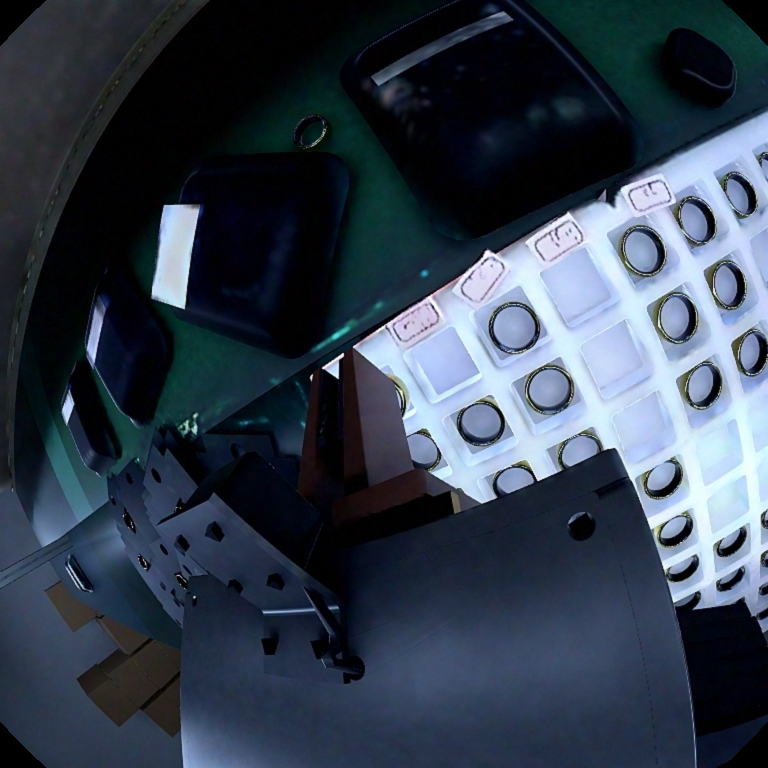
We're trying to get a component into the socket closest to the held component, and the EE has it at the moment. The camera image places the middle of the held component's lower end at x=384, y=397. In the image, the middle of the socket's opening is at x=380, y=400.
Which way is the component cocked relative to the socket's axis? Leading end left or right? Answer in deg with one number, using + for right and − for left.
-1
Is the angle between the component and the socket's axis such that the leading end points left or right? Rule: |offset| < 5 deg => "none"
none
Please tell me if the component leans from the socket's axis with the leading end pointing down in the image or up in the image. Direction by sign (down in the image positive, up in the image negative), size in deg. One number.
-1
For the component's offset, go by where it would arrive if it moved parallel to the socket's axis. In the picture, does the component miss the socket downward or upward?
It misses upward in the picture.
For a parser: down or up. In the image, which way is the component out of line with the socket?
up
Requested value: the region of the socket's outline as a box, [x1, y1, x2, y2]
[345, 362, 417, 434]
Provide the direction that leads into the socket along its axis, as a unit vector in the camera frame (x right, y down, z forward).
[0.35, -0.23, 0.91]
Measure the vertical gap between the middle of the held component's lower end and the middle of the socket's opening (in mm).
14 mm
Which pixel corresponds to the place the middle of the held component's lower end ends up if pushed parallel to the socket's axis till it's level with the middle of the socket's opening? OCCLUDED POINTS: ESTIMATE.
x=395, y=389
